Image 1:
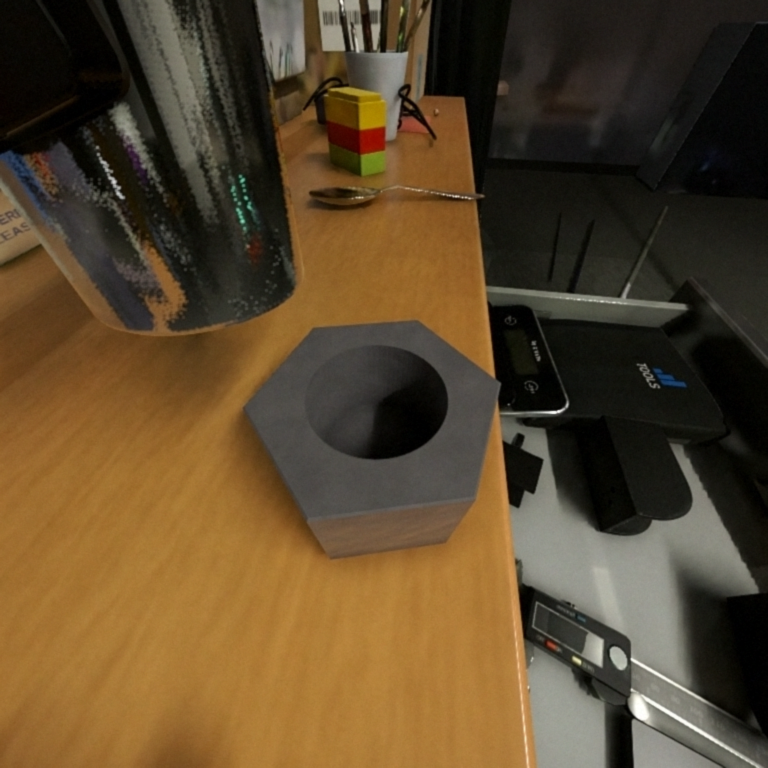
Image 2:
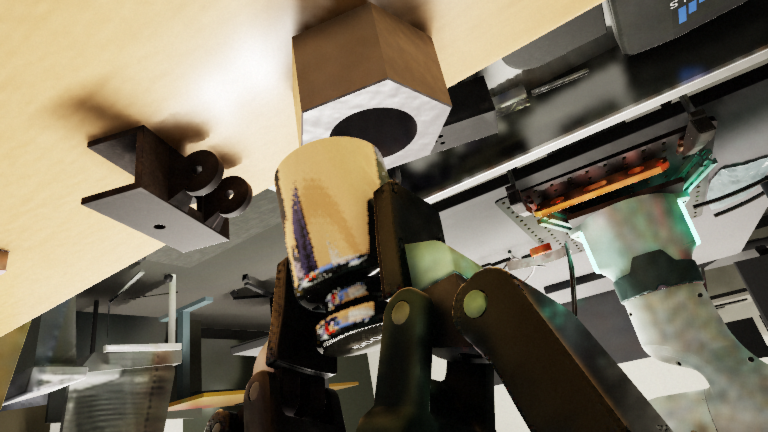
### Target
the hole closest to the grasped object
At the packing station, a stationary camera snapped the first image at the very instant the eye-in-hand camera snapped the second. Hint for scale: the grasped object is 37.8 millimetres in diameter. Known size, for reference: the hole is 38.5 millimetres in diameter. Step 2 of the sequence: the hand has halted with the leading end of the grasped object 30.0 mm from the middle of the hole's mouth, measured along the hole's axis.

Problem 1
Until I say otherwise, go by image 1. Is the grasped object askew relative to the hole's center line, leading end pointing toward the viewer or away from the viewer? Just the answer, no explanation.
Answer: Toward
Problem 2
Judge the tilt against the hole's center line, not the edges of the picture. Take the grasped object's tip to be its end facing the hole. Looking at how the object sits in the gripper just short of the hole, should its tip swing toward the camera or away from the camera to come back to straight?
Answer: Its tip should swing 7° away from the camera.
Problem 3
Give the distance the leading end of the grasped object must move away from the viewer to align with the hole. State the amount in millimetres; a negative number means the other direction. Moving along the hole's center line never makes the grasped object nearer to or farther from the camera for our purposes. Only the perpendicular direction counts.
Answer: -14.5
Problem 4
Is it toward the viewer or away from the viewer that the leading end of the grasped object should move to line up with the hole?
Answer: Toward
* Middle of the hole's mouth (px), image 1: x=376, y=393
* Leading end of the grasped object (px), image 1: x=210, y=285
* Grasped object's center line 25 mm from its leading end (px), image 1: x=143, y=121
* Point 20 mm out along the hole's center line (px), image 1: x=375, y=337
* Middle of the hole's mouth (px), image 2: x=373, y=136
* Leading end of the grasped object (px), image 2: x=329, y=171
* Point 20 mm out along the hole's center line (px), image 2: x=381, y=176
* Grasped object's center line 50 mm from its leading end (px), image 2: x=364, y=307
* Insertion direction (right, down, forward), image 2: [-0.18, -0.90, 0.41]
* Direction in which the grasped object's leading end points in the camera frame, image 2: [-0.26, -0.84, 0.47]
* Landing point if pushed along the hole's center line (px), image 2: x=319, y=102
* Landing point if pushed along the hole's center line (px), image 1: x=256, y=382
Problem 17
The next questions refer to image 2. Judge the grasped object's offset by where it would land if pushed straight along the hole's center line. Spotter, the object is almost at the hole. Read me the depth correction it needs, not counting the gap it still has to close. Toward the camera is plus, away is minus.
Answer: -27.9 mm
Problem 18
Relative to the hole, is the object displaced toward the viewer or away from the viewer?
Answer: Toward the viewer
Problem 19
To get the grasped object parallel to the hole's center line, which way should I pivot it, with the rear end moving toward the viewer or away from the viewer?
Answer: Away
